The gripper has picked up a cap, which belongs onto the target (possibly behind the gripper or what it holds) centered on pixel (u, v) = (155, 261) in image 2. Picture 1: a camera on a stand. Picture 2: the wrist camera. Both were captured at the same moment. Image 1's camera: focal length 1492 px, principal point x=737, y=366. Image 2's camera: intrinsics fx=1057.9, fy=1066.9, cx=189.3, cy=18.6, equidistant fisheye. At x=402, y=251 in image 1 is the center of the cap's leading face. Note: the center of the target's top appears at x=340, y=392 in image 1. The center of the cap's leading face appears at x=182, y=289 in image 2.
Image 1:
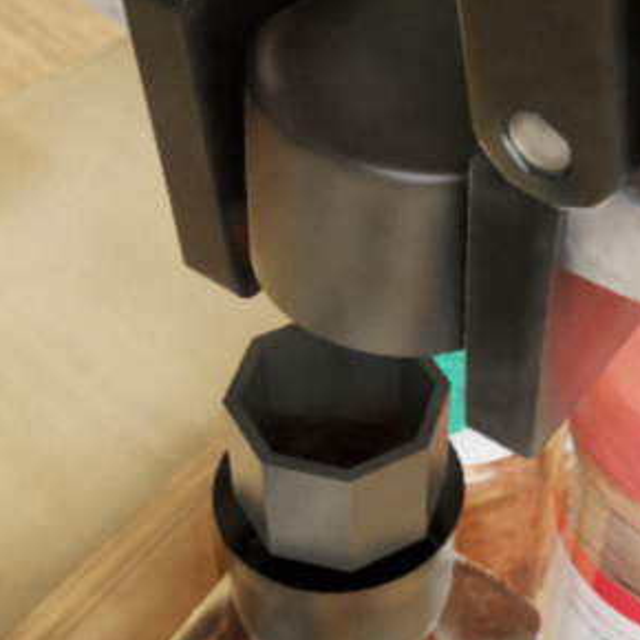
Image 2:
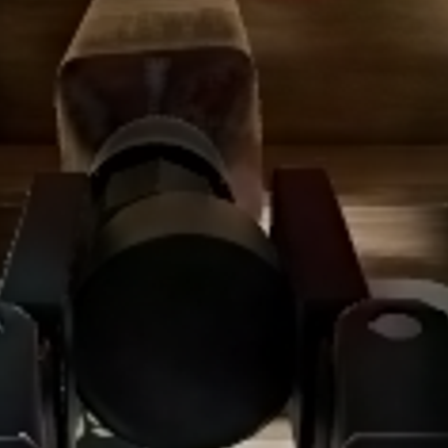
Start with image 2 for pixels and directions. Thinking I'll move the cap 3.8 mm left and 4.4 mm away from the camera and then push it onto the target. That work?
No. Swing the cap's rear end 5° away from the camera, pivoting on its leading end. Then make that move, and push it straight on.

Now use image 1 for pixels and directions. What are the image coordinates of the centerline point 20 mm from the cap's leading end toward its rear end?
x=419, y=68

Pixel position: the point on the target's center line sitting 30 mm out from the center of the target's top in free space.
x=331, y=166

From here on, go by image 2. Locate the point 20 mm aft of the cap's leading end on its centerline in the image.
x=184, y=351

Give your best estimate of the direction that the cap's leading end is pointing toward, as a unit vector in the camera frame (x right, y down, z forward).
[-0.01, -0.10, 1.00]

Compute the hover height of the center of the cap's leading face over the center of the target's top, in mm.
18.9 mm

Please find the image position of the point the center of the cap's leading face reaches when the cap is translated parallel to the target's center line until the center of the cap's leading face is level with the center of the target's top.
x=182, y=234

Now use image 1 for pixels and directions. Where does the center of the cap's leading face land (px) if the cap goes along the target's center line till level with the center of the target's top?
x=400, y=383

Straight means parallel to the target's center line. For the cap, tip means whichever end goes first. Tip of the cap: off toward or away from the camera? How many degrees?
Toward, 4°

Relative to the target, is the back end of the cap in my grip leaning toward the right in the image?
Yes

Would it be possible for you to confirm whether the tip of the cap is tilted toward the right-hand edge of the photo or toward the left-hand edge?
It is tilted toward the left-hand edge.
